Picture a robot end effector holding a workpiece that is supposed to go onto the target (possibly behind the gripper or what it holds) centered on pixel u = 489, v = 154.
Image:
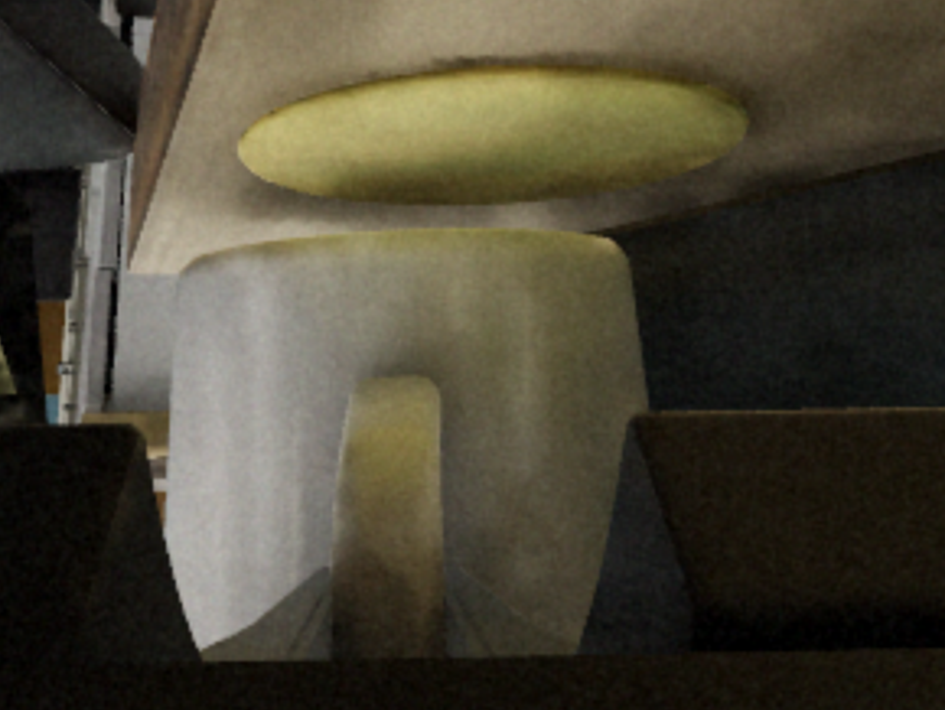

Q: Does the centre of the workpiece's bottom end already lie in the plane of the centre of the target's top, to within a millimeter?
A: No
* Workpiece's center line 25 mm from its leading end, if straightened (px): [408, 415]
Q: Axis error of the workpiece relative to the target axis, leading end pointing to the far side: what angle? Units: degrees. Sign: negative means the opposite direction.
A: -4.1
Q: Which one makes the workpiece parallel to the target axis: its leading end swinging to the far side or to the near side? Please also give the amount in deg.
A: Far side, 4.1°
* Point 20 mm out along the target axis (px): [500, 295]
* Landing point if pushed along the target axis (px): [399, 203]
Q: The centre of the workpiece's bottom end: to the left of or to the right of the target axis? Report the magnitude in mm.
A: Left, 14 mm
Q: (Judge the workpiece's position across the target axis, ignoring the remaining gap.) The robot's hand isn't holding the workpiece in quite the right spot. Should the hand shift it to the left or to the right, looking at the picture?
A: It should shift it to the right.
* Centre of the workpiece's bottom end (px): [402, 253]
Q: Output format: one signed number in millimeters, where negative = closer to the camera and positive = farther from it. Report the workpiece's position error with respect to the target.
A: 31
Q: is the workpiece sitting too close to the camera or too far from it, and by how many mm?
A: too far from the camera, 31 mm
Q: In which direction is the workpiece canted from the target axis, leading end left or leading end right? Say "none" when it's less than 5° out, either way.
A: none
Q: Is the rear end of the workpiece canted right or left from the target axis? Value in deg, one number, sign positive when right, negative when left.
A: 0.0
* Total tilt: 4.1°
